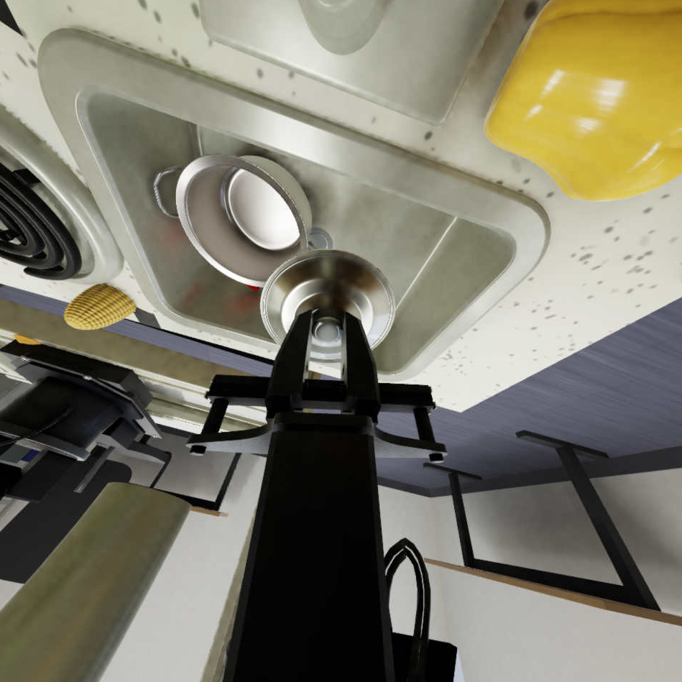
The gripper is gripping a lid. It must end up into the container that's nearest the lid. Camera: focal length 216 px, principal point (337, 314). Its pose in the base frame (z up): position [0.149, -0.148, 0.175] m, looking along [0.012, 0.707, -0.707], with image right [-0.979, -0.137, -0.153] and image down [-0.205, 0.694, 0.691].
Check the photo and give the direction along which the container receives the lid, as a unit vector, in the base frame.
[0.00, 0.00, -1.00]
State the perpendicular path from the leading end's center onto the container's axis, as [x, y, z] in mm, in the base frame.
[28.6, 0.0, 0.0]
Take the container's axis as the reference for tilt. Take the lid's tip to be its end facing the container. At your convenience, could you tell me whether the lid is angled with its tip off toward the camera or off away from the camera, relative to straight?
Away
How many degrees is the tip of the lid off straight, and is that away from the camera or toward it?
13°, away from the camera
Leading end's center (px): (328, 314)
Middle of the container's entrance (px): (295, 287)
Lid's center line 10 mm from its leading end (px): (327, 323)
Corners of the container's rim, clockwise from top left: (56, 71), (533, 241), (396, 379), (165, 312)
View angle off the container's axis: 42°
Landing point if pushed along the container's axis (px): (333, 295)
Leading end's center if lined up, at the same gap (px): (286, 305)
